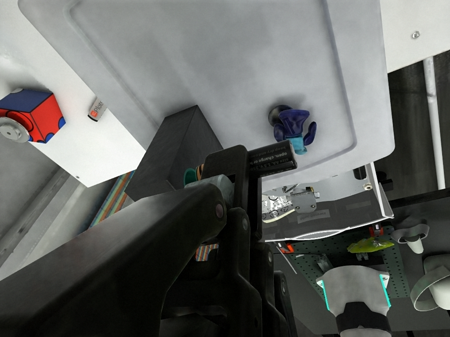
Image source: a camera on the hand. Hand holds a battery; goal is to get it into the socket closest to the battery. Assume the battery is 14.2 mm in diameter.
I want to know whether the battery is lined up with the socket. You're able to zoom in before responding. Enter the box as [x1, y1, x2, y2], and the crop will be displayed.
[160, 100, 340, 280]
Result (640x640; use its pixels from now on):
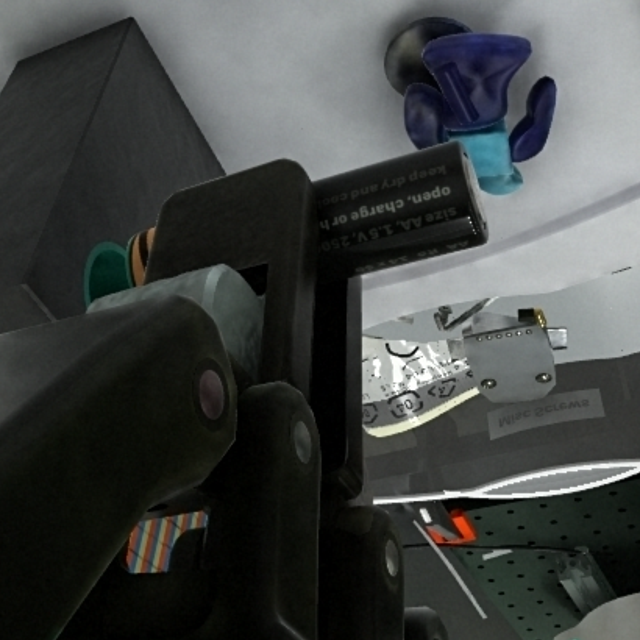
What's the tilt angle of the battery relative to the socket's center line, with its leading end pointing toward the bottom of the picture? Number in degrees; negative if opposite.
0.4
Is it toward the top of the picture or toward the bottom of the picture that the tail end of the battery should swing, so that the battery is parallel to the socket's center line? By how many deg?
0.4° down
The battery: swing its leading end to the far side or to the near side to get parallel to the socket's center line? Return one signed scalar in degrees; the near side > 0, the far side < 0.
-0.8
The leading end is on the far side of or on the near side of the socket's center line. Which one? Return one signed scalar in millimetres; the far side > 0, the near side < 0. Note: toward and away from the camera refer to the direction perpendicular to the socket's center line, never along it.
-8
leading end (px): (140, 280)
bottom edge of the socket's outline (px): (133, 354)
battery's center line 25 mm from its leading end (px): (293, 239)
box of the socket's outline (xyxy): [89, 249, 148, 355]
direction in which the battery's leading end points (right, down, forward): [-0.90, 0.25, 0.37]
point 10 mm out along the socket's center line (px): (173, 288)
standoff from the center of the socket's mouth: 9 mm
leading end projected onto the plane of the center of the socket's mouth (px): (89, 294)
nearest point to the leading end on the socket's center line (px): (169, 289)
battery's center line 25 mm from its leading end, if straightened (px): (293, 240)
